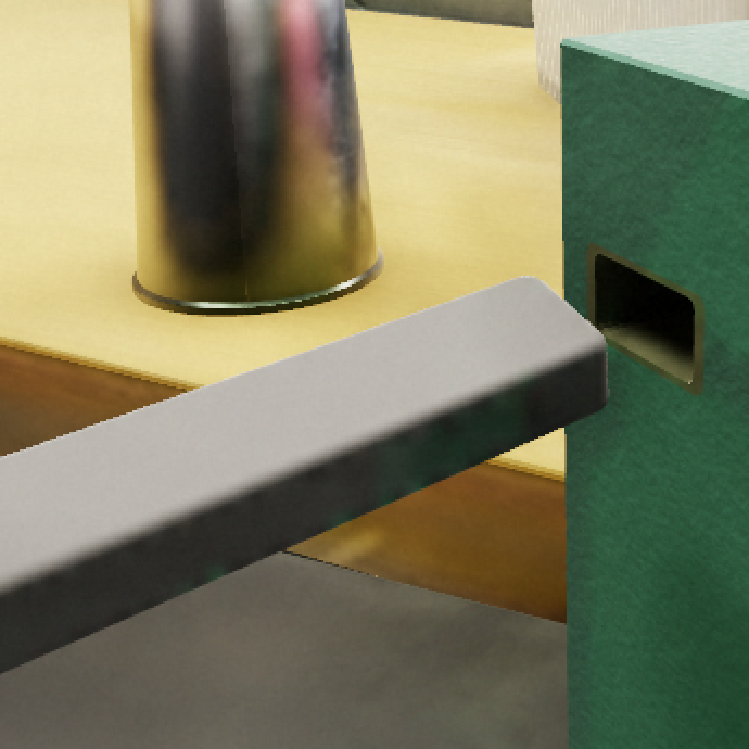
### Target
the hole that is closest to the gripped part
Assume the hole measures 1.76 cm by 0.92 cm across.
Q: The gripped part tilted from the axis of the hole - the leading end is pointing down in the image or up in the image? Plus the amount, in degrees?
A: up, 5°
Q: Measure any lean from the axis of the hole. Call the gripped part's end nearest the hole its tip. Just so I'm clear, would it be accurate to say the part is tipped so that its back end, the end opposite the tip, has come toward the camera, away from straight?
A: No
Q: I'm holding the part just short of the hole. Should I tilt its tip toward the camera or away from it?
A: Away from the camera.
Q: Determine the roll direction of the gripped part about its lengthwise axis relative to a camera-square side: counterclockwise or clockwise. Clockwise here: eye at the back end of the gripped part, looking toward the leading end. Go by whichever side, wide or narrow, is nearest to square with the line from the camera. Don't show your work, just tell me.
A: clockwise
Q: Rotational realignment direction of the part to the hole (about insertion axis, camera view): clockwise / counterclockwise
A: counterclockwise
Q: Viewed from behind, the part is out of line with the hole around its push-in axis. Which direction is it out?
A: Clockwise
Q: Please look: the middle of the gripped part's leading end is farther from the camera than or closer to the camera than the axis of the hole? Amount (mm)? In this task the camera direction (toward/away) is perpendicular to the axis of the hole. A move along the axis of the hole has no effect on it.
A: closer, 1.6 mm
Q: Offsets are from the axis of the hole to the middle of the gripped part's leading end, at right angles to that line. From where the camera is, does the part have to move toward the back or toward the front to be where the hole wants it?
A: back
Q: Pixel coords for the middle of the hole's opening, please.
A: (642, 316)
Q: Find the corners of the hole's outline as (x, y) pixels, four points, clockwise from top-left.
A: (595, 251), (694, 300), (693, 386), (595, 330)
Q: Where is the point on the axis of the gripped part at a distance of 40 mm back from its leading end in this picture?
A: (136, 503)
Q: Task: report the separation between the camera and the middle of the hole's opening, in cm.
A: 13.2 cm
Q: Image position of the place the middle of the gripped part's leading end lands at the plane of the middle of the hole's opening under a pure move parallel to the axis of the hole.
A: (649, 312)
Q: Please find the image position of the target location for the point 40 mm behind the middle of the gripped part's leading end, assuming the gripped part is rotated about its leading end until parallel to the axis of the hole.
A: (129, 458)
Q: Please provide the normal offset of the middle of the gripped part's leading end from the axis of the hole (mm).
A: 1.6 mm
